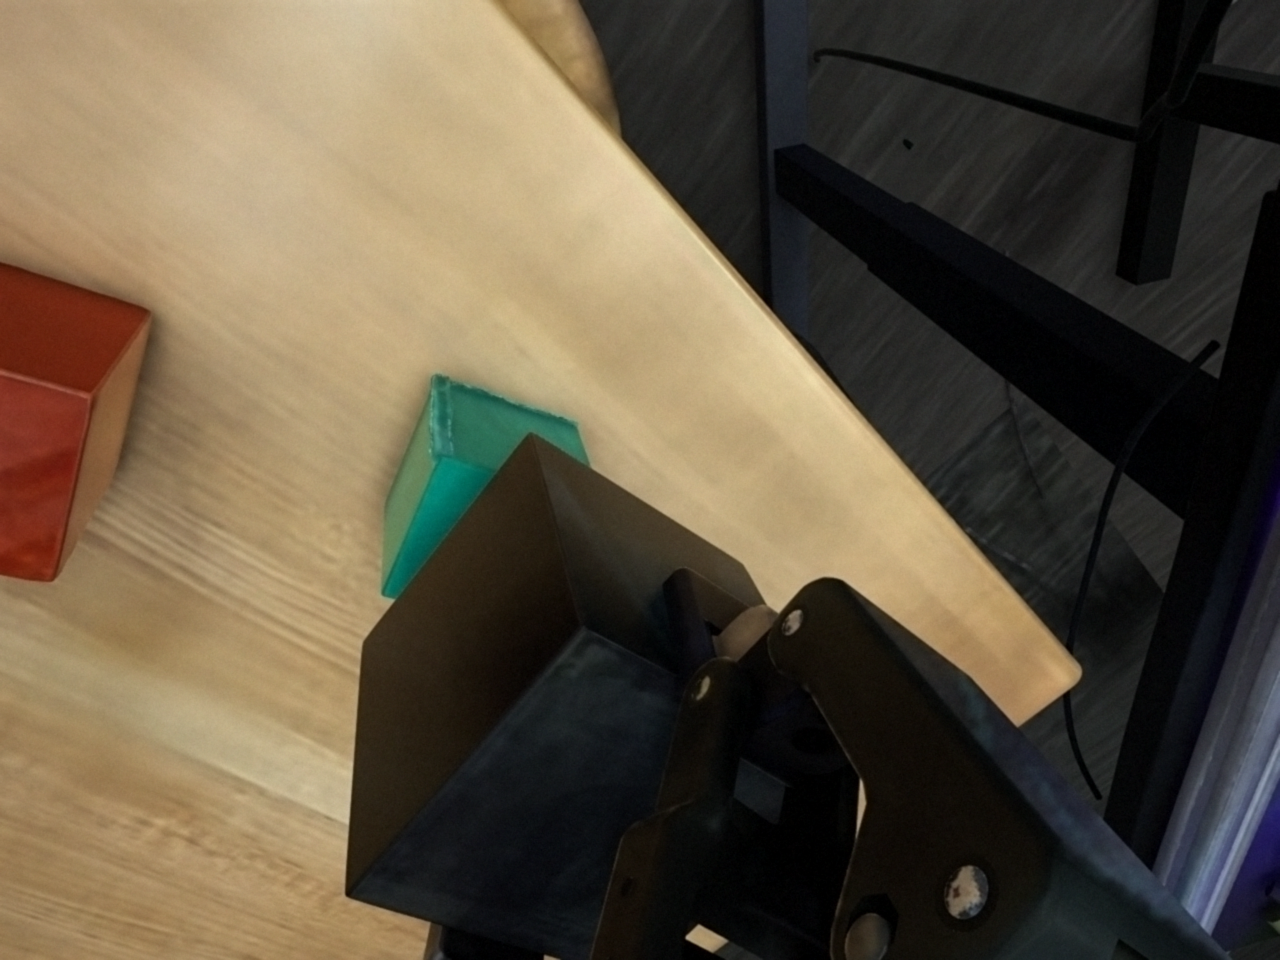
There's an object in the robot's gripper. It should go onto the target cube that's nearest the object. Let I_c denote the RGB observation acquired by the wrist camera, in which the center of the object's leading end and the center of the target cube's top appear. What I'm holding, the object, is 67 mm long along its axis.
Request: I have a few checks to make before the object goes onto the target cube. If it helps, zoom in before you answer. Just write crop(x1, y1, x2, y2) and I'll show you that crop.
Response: crop(110, 270, 800, 960)
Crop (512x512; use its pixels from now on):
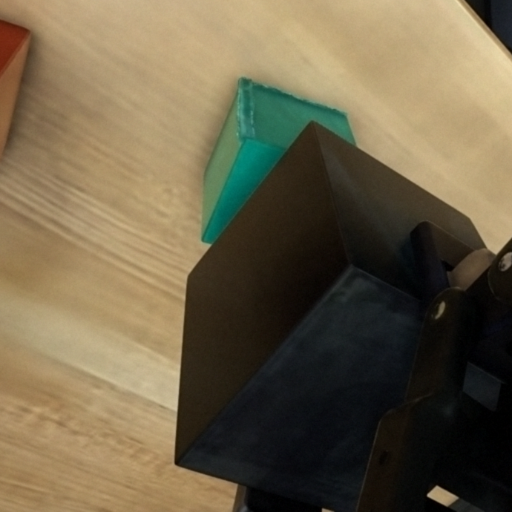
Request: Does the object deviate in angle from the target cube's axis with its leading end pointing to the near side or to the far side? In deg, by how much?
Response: far side, 1 degree
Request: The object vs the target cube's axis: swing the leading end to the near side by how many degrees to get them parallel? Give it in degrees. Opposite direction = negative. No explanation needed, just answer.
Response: 1
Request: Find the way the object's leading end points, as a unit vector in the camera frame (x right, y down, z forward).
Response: [-0.22, -0.48, 0.85]
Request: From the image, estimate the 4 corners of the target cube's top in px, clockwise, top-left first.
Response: (240, 134), (369, 173), (318, 270), (195, 242)
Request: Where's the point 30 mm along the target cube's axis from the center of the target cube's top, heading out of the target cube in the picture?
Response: (290, 263)
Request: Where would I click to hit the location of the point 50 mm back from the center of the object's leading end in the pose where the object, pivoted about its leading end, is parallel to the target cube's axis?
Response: (361, 364)
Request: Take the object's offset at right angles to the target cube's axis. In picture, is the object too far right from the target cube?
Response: Yes
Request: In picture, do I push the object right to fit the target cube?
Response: No
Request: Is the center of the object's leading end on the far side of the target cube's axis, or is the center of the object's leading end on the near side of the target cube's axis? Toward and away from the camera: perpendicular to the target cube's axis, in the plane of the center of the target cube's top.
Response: far side
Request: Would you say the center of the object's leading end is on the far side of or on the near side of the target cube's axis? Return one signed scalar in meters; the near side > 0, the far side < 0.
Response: -0.0040
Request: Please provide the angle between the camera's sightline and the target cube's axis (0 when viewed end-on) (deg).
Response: 35 degrees
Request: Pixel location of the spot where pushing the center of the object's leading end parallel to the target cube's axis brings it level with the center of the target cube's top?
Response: (324, 209)
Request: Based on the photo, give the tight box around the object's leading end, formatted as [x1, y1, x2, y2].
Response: [186, 117, 471, 348]
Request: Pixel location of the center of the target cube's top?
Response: (282, 207)
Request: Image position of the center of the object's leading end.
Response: (333, 245)
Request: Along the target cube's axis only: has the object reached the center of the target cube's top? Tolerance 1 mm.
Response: no
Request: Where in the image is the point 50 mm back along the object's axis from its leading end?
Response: (360, 361)
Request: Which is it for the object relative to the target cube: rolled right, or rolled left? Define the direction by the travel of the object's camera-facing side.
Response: right
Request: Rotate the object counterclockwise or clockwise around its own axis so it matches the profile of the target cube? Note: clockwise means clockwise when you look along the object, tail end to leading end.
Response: counterclockwise
